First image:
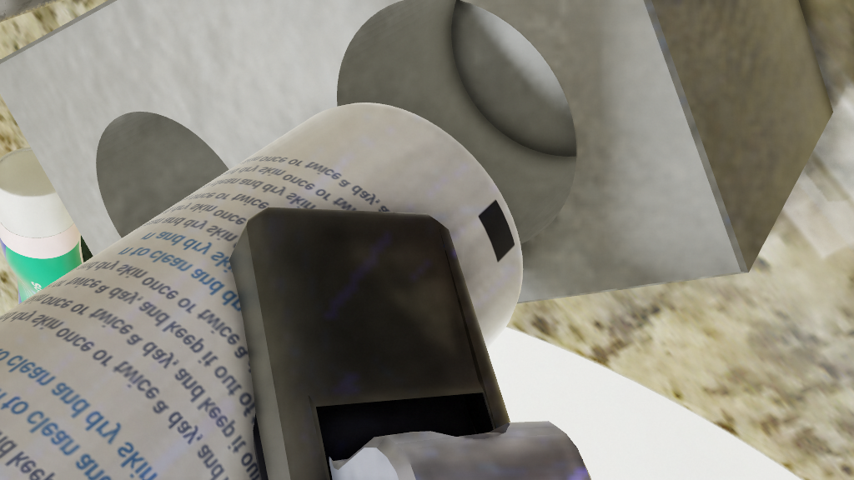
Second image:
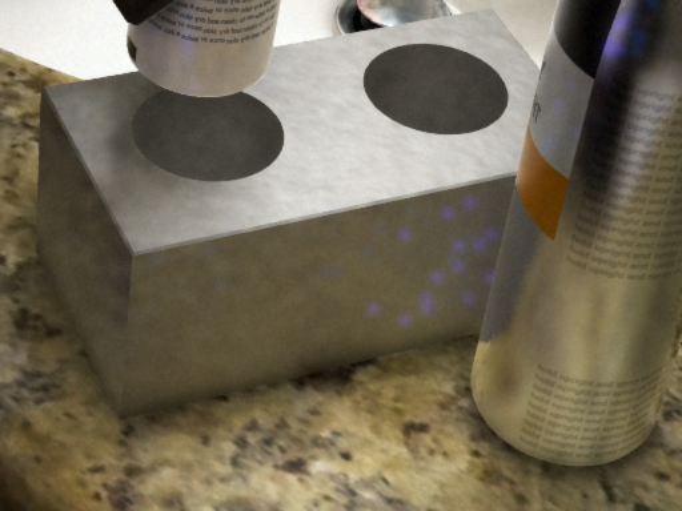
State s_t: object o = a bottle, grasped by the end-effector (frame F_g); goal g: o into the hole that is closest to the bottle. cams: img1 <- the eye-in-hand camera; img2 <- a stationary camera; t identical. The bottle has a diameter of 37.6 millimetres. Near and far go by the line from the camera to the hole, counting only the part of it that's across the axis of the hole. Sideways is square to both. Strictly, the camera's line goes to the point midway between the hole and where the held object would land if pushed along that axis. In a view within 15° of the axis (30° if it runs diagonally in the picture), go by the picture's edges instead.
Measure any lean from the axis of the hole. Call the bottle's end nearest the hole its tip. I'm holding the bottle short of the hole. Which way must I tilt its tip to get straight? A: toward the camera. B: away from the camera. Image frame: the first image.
B
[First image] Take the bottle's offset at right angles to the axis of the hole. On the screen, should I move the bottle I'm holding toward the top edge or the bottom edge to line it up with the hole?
top
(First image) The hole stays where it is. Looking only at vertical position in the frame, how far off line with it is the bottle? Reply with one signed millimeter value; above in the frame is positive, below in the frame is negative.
-6.4 mm
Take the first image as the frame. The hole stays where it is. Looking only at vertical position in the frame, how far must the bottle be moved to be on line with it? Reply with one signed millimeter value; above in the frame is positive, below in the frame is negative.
+6.4 mm
